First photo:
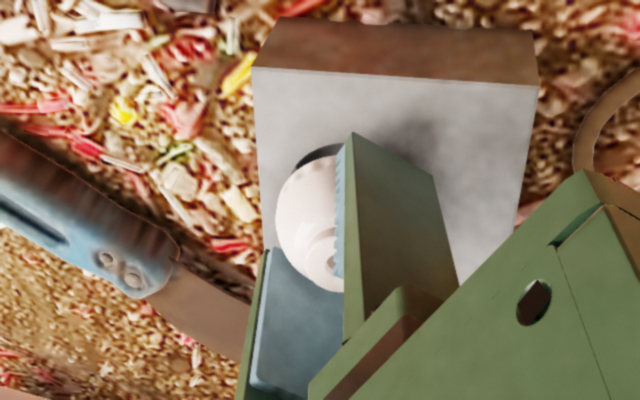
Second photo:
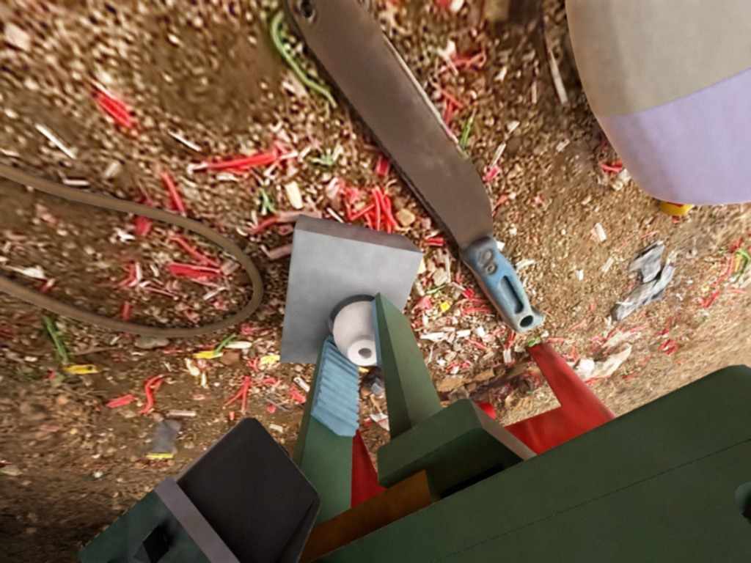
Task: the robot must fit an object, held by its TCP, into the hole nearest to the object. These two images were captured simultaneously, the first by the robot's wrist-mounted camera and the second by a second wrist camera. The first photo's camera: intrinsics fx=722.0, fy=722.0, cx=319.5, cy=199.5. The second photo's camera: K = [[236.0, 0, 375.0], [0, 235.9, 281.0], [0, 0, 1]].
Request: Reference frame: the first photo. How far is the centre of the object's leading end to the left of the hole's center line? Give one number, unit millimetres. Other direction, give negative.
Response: +2.2
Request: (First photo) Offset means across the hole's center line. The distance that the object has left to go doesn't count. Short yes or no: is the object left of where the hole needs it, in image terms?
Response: Yes
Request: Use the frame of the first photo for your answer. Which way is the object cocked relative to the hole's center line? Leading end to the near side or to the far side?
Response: Far side
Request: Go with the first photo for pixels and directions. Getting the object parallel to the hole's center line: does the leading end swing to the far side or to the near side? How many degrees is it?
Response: Near side, 2 deg
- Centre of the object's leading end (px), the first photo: [342, 210]
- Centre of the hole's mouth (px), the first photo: [353, 201]
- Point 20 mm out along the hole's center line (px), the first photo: [342, 248]
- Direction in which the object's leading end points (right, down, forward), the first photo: [0.04, -0.57, 0.82]
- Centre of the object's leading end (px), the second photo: [363, 325]
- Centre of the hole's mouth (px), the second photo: [359, 320]
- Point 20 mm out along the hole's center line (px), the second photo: [364, 343]
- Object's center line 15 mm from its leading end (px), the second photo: [364, 343]
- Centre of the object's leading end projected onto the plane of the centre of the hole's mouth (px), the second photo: [362, 321]
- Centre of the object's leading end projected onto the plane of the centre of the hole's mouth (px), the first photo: [345, 200]
